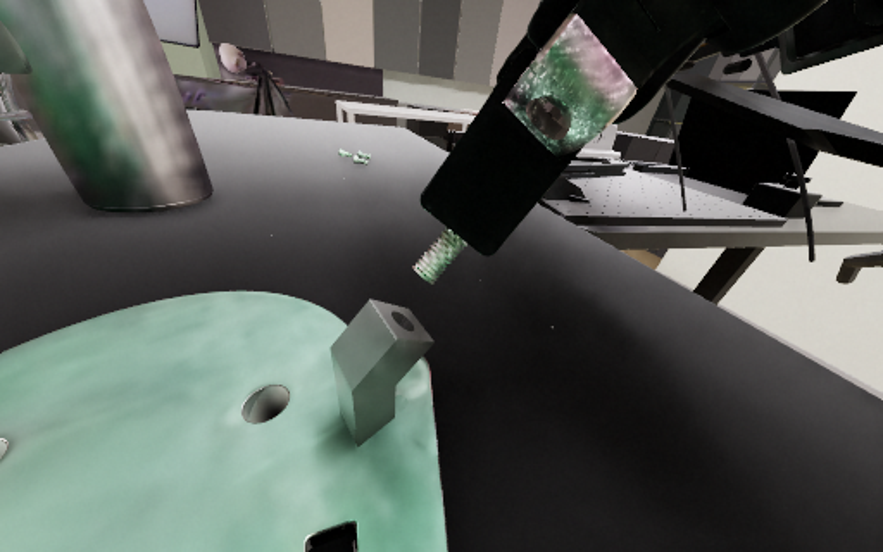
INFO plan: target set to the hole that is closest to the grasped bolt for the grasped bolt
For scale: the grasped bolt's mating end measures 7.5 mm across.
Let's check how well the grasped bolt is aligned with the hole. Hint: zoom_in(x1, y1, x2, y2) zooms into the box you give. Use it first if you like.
zoom_in(350, 200, 530, 380)
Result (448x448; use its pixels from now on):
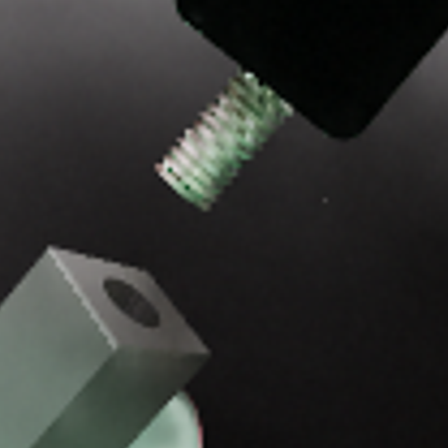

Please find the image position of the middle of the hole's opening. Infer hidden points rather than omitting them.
(132, 302)

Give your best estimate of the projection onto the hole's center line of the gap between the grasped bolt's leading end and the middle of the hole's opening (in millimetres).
15 mm

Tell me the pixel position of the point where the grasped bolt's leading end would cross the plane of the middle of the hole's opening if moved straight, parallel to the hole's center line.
(99, 284)

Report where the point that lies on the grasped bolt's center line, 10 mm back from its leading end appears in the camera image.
(243, 117)

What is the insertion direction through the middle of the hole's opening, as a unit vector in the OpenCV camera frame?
[-0.64, 0.75, 0.16]

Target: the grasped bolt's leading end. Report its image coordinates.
(182, 186)

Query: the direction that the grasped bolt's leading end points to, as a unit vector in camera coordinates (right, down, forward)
[-0.65, 0.74, 0.15]

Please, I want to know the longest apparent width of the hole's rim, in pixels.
72 px

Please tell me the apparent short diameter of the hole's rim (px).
26 px

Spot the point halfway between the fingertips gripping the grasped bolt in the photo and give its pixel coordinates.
(245, 73)

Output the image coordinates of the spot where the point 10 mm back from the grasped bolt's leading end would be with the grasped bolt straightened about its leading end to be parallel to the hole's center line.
(242, 116)

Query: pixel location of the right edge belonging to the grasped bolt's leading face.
(208, 209)

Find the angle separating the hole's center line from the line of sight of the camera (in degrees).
69°

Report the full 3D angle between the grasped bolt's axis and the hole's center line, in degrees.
1°
